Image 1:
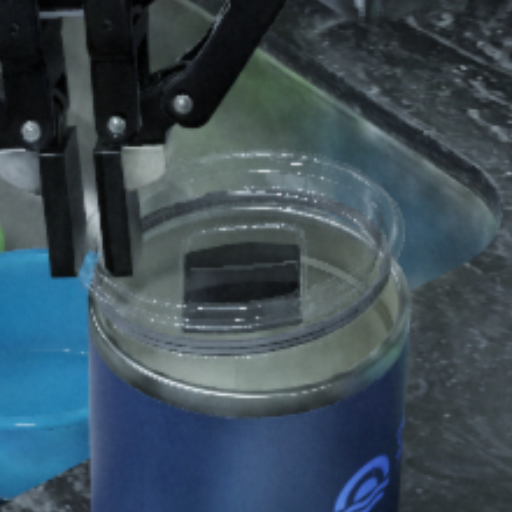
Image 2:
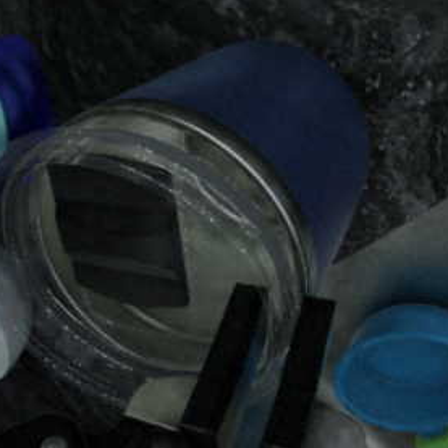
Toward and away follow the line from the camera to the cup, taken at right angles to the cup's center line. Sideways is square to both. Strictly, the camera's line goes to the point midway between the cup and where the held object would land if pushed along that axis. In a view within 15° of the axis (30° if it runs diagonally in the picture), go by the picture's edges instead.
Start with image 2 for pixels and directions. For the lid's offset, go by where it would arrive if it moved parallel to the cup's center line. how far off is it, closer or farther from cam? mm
closer, 3.9 mm
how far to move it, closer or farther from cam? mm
farther, 3.9 mm
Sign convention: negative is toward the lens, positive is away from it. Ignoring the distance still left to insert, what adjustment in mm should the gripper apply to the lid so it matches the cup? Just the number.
3.9
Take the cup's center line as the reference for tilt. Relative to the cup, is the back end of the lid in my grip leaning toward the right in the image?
Yes
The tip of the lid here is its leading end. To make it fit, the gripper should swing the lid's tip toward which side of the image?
Right
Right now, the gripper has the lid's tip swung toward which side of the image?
Left
